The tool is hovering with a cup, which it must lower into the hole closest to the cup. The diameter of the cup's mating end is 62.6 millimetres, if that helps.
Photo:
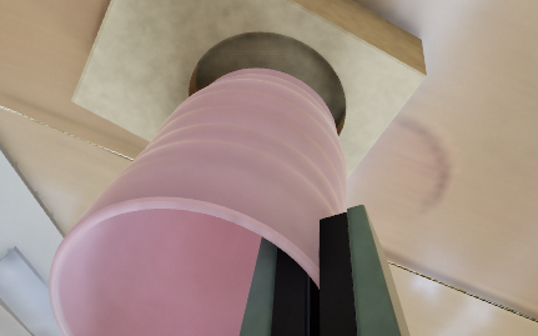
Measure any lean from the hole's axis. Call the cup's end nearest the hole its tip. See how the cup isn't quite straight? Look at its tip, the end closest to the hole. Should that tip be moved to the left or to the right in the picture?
Left

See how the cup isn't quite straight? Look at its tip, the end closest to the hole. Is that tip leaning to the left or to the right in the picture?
Right

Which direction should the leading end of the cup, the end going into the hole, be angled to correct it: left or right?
left

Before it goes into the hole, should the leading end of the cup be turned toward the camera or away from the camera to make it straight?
toward

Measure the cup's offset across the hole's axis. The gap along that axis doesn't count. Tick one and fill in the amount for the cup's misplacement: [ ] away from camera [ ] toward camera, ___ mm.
Away from camera, 11 mm

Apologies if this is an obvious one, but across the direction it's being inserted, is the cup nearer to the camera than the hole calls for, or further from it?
further

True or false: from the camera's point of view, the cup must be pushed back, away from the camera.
False
